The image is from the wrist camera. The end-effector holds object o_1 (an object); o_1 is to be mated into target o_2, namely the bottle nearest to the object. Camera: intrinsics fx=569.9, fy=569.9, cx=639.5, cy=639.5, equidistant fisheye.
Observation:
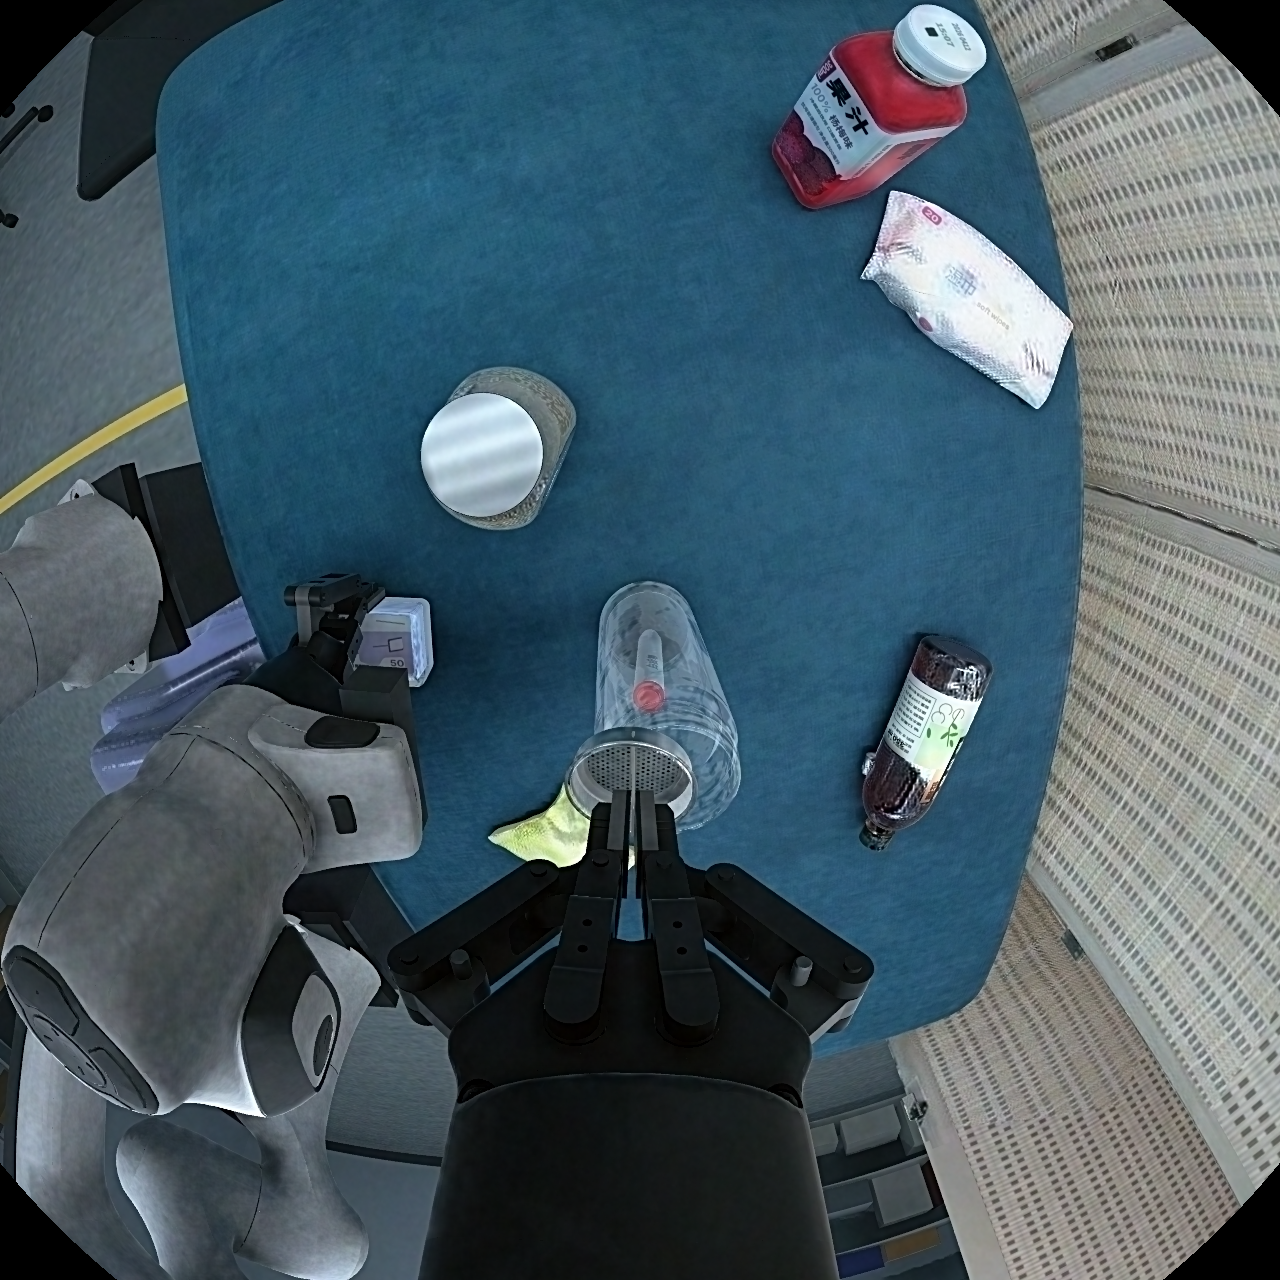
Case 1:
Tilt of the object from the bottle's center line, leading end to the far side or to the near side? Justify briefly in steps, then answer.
If it were straight, the object would be seen about 35° from end-on
It's seen about 45° from end-on
Its rear end leans 45 - 35 = 10° to the far side, so its leading end points to the near side
Answer: Near side
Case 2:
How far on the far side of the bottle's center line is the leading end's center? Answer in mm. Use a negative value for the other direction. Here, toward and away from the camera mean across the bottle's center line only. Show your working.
Leading end at [633, 766], bottle at [672, 783]
Gap along the axis ≈ 6.2 mm
Pushed straight in, it lands at [632, 757]
Its miss has a component of 30.2 px to the near side
Scale that way ≈ 1.95 px/mm
Offset = 30.2 / 1.95 = 15.5 mm
Answer: -15.5
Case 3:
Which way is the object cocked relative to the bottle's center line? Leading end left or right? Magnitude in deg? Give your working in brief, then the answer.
Leading end at [633, 766]
10 mm back along its center line: [631, 784]
If it were straight, that would be at [634, 781]
The difference has a component of 3.3 px left
At about 2.61 px/mm, that's 3.3 / 2.61 = 1.3 mm
Its rear end leans asin(1.3 / 10) = 7° that way, so its leading end points right
Answer: 7° right
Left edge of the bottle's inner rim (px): [608, 790]
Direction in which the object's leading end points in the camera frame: [0.06, -0.53, 0.85]
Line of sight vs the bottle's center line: 37°
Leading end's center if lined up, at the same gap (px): [673, 792]
